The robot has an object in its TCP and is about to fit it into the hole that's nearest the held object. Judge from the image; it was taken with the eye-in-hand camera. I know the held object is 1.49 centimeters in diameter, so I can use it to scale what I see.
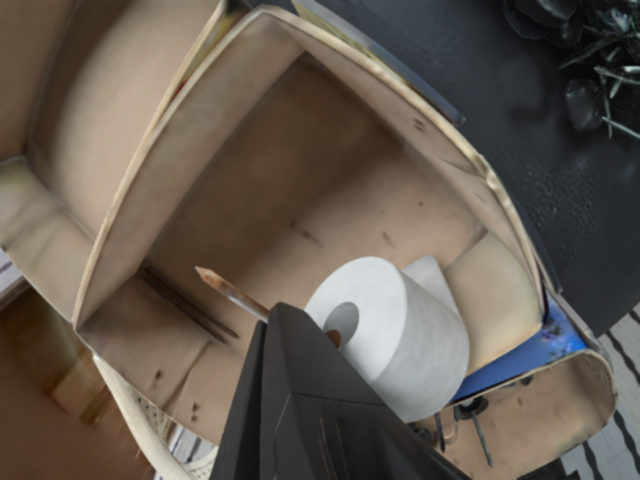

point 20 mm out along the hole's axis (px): (289, 299)
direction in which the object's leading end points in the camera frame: [0.77, 0.59, 0.24]
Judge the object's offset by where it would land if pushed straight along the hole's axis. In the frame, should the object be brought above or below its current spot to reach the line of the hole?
Above
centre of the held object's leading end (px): (327, 353)
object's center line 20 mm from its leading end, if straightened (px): (271, 329)
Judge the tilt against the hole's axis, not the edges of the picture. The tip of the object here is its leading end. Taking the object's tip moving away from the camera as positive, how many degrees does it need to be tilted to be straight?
10°
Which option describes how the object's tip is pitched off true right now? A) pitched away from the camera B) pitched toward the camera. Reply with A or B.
B
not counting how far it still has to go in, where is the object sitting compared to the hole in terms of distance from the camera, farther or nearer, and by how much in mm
nearer, 4.5 mm
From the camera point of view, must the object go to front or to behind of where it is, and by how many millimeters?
To behind, 4.5 mm
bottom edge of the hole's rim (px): (328, 349)
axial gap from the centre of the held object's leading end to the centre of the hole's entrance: 2.9 mm
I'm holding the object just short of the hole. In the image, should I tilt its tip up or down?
Up
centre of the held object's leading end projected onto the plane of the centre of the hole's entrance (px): (334, 356)
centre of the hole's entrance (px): (339, 325)
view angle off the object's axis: 63°
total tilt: 12°
